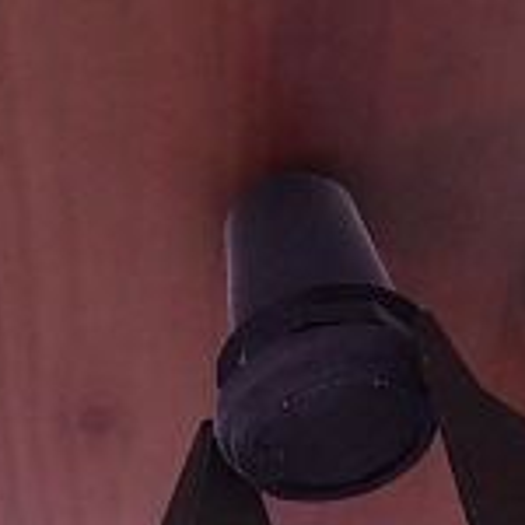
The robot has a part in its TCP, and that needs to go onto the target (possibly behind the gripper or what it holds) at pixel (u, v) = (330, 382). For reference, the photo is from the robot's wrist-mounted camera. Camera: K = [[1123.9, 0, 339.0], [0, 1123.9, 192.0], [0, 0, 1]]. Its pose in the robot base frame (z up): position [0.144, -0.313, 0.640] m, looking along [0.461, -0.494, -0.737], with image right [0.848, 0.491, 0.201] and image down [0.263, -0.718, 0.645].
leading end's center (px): (329, 404)
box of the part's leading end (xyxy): [213, 322, 443, 477]
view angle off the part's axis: 52 degrees
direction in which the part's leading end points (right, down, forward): [-0.20, -0.63, 0.75]
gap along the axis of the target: 5.7 mm
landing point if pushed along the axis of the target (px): (322, 376)
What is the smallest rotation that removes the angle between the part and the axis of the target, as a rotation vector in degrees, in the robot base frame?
[1, 0, 0]
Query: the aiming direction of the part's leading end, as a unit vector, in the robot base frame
[0.01, -0.01, -1.00]
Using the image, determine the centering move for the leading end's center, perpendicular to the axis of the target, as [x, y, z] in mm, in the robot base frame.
[2.0, -1.1, 0.0]
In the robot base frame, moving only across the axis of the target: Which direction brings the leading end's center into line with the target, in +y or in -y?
-y
